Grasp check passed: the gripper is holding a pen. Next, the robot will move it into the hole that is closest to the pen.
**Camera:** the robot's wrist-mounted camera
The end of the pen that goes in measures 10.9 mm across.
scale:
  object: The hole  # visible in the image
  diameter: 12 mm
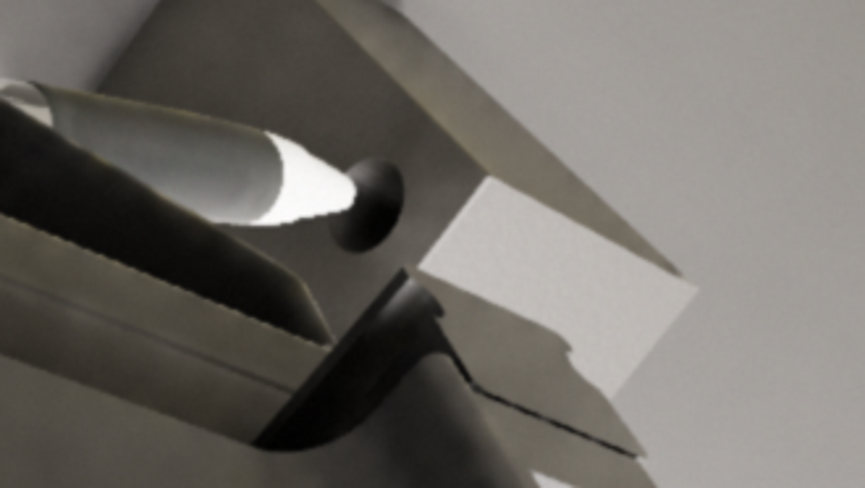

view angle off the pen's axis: 35°

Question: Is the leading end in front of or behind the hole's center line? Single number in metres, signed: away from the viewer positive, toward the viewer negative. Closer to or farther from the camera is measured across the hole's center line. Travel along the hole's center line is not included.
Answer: -0.0027
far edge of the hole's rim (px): [334, 189]

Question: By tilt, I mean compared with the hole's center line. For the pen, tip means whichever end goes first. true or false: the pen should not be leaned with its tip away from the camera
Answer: true

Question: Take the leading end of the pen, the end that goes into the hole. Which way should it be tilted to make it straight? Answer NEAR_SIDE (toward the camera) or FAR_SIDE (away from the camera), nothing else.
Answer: NEAR_SIDE
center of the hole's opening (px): [365, 204]

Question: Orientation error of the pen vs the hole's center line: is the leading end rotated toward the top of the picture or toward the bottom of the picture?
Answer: up
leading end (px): [342, 192]
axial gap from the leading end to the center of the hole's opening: 0.0065 m
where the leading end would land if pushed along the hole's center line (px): [379, 211]
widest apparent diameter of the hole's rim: 100 px
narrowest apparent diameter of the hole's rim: 70 px
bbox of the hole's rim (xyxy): [328, 157, 404, 253]
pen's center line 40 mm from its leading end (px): [113, 151]
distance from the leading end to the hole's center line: 0.0027 m
